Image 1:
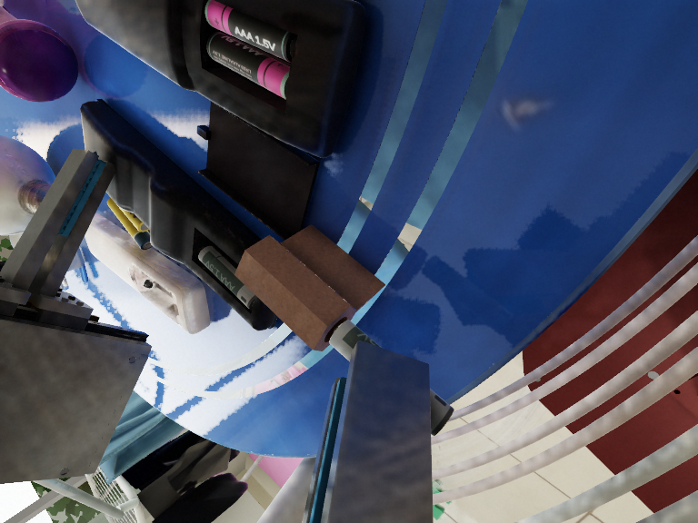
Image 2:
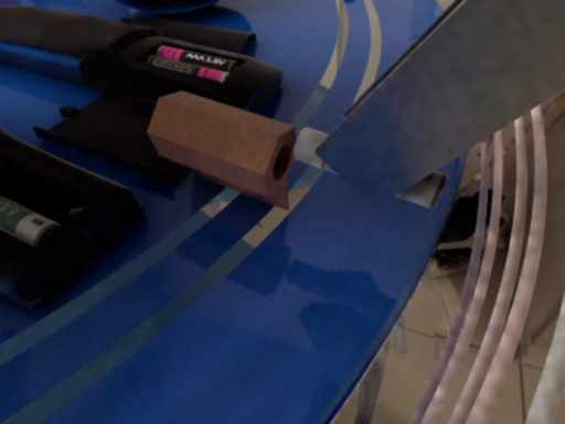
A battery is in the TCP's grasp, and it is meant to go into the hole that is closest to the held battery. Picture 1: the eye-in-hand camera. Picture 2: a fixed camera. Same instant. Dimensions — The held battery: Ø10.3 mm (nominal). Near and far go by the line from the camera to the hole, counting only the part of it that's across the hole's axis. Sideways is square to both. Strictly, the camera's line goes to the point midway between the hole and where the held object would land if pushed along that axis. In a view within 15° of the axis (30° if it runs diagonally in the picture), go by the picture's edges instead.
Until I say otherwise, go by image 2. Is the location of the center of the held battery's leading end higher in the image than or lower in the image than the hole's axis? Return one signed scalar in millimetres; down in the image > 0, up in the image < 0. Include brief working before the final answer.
Leading end at (297, 141), hole at (282, 162)
Gap along the axis ≈ 1.9 mm
Pushed straight in, it lands at (291, 140)
Its miss has a component of 23.9 px up in the image
Scale that way ≈ 3.29 px/mm
Offset = 23.9 / 3.29 = 7.3 mm
Answer: -7.3

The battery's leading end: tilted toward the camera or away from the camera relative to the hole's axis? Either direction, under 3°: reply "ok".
ok

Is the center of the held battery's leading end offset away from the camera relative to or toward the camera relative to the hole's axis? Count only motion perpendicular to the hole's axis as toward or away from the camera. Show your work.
Image 2: leading end at (297, 141), hole at (282, 162)
Image 1: leading end at (336, 329), hole at (336, 329)
Let g be the gap along the axis, d the offset away from image 2's camera, and s the offset downward in image 2
s ≈ -7.3 mm
In image 2 it looks 2.2 mm out along the axis: 0.94 g + 0.35 d + 0.01 s = 2.2
In image 1 it looks -0.2 mm across the axis (down is positive): -0.98 d - 0.18 s = -0.2
Solving: g = 1.8 mm, d = 1.5 mm
Answer: Away

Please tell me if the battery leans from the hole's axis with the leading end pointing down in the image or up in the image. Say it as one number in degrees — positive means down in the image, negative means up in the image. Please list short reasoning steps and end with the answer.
Leading end at (297, 141)
30 mm back along its center line: (391, 175)
If it were straight, that would be at (391, 172)
The difference has a component of 2.1 px down in the image
At about 3.57 px/mm, that's 2.1 / 3.57 = 0.6 mm
Its back end leans asin(0.6 / 30) = 1° that way, so its leading end points up in the image
Answer: -1

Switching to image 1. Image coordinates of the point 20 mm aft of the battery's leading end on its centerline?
(382, 368)

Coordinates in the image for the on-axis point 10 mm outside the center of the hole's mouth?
(356, 348)

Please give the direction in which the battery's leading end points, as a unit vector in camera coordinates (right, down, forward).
[-0.75, -0.59, 0.31]

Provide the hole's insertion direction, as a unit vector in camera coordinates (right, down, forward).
[-0.73, -0.60, 0.33]

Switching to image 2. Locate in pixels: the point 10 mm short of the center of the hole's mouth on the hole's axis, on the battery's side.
(311, 172)

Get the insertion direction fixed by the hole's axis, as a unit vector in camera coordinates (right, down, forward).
[-0.89, -0.35, 0.31]

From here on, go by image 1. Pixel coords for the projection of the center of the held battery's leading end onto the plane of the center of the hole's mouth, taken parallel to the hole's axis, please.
(332, 325)

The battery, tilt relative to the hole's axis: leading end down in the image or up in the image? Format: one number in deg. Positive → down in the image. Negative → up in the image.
1

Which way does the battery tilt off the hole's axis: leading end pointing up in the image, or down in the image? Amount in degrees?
1° down

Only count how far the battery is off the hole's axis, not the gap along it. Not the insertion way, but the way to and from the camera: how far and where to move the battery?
7.4 mm farther from the camera

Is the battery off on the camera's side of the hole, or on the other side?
the camera's side
